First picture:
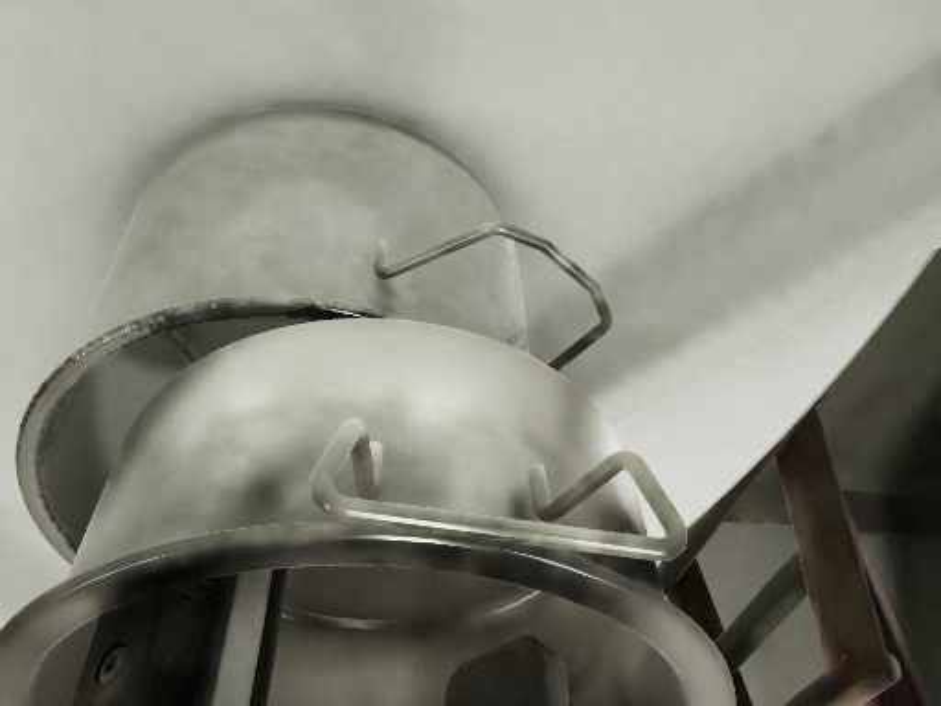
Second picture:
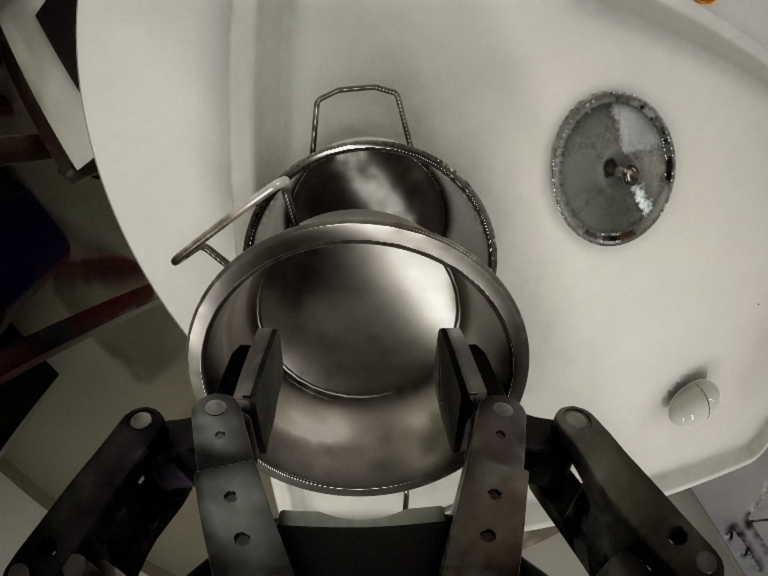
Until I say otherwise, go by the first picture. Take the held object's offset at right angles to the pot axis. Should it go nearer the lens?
No

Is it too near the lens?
Yes

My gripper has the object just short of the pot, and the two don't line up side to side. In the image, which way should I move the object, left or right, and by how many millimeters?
Left, 13.9 mm

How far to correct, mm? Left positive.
13.9 mm

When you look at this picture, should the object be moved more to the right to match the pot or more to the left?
left
